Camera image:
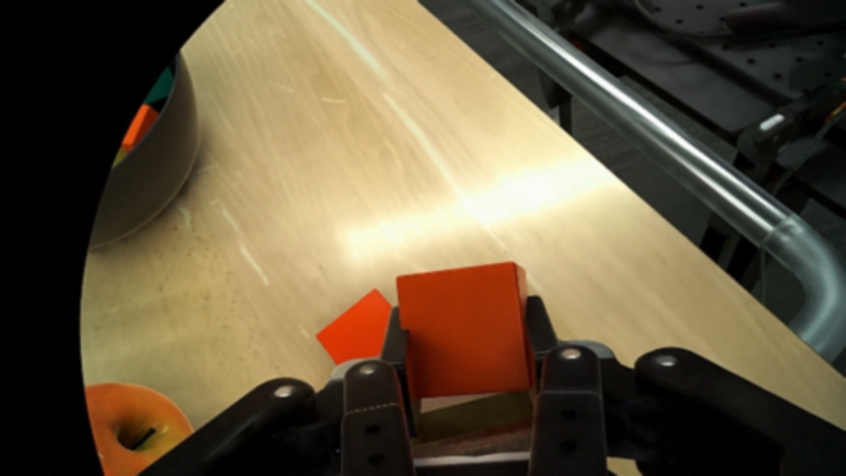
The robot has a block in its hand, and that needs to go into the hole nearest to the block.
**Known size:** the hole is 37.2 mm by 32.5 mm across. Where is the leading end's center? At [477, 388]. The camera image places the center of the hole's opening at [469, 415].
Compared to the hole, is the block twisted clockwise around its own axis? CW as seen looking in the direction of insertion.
Yes
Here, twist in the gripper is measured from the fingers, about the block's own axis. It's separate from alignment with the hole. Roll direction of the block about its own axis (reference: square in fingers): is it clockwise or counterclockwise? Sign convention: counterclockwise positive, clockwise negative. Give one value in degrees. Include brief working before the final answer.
Across its leading end, its midline runs from [420, 393] to [536, 384]
Square in the fingers, that would run from [418, 394] to [535, 383]
So it's rolled about 10° clockwise
Answer: -10
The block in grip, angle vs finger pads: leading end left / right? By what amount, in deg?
Right, 1°
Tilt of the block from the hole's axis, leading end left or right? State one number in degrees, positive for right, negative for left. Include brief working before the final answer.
Leading end at [477, 388]
30 mm back along its center line: [464, 281]
If it were straight, that would be at [448, 284]
The difference has a component of 17.1 px right
At about 3.56 px/mm, that's 17.1 / 3.56 = 4.8 mm
Its rear end leans asin(4.8 / 30) = 9° that way, so its leading end points left
Answer: -9
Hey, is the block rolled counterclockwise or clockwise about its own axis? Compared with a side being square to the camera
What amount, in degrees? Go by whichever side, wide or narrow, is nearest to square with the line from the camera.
Clockwise, 10°
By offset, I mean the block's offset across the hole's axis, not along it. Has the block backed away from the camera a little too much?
No
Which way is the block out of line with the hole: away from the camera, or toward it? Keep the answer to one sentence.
It is out of line toward the camera.
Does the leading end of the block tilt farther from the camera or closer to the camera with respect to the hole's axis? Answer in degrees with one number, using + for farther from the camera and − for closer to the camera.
-7
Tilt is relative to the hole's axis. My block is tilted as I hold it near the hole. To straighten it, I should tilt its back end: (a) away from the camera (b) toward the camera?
b
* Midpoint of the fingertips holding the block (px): [468, 331]
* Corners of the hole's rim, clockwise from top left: [416, 414], [527, 386], [534, 417], [402, 448]
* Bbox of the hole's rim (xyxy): [402, 386, 534, 448]
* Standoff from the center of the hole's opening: 10.3 mm
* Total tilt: 12°
